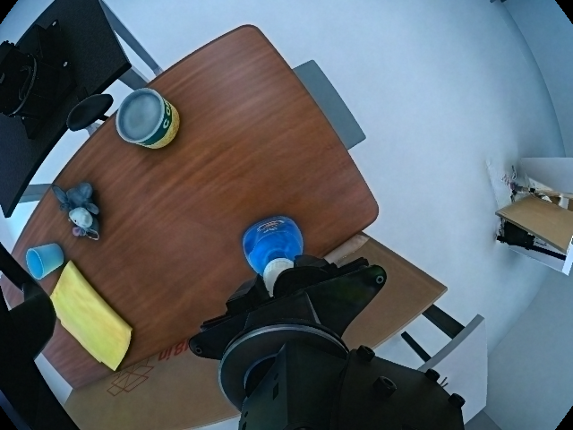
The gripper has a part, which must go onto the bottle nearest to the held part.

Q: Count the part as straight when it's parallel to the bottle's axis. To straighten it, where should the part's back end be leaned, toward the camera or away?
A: It should be leaned away from the camera.
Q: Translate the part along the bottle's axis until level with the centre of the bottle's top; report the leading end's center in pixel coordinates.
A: (278, 263)
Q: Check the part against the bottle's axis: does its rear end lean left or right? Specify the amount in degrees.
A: Left, 4°
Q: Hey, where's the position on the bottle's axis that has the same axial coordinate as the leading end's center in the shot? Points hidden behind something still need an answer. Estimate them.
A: (282, 278)
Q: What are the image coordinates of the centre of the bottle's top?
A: (279, 266)
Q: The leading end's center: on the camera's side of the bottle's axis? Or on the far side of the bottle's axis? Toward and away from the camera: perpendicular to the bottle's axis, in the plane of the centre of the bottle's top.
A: Camera's side
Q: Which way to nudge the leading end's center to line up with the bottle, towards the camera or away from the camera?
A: Away
